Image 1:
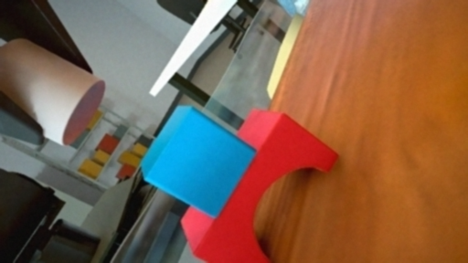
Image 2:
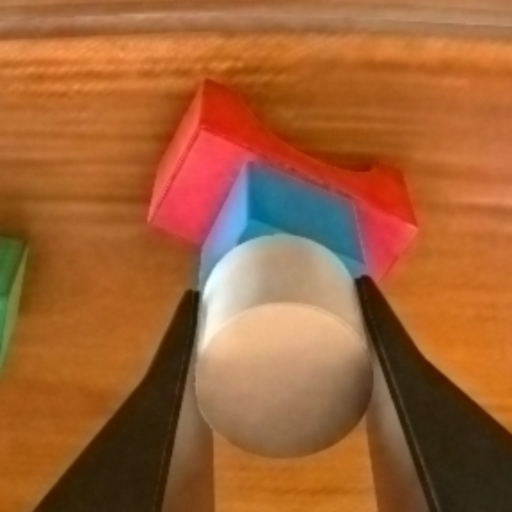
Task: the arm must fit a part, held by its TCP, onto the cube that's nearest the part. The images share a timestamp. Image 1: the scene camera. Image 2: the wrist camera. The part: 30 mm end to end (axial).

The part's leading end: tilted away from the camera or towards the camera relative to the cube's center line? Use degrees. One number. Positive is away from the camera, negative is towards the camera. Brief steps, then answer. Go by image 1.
If it were straight, the part would be seen about 94° from end-on
It's seen about 104° from end-on
Its tail end leans 104 - 94 = 10° away from the camera, so its leading end points towards the camera
Answer: -10
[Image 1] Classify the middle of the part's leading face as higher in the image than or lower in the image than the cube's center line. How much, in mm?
Lower, 7.0 mm
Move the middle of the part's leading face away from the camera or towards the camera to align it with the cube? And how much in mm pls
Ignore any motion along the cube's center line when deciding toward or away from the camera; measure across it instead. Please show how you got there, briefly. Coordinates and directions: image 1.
Image 1: leading end at (85, 113), cube at (163, 137)
Image 2: leading end at (279, 305), cube at (280, 293)
Let g be the gap along the axis, d the offset away from image 1's camera, and s the offset downward in image 1
s ≈ 7.0 mm
In image 1 it looks 29.5 mm out along the axis: 0.99 g + 0.16 d = 29.5
In image 2 it looks 2.2 mm out along the axis: 0.57 g - 0.75 d - 0.34 s = 2.2
Solving: g = 27.4 mm, d = 14.7 mm
Answer: Towards, 14.7 mm
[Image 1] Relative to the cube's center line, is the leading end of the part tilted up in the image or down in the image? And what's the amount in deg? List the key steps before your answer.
Leading end at (85, 113)
20 mm back along its center line: (33, 87)
If it were straight, that would be at (33, 82)
The difference has a component of 3.9 px down in the image
At about 2.82 px/mm, that's 3.9 / 2.82 = 1.4 mm
Its tail end leans asin(1.4 / 20) = 4° that way, so its leading end points up in the image
Answer: Up, 4°
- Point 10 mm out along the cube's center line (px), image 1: (139, 123)
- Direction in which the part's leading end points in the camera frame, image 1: [0.86, 0.47, 0.19]
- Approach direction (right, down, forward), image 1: [0.78, 0.53, 0.33]
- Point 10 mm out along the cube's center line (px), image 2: (281, 320)
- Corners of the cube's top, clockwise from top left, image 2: (249, 216), (370, 265), (308, 362), (193, 320)
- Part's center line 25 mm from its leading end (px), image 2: (283, 370)
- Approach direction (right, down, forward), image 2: [-0.04, -0.61, 0.79]
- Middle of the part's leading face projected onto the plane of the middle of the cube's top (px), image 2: (276, 229)
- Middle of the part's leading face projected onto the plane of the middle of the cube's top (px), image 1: (148, 149)
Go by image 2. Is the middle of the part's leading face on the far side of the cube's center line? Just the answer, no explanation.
No
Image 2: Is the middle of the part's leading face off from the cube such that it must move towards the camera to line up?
No
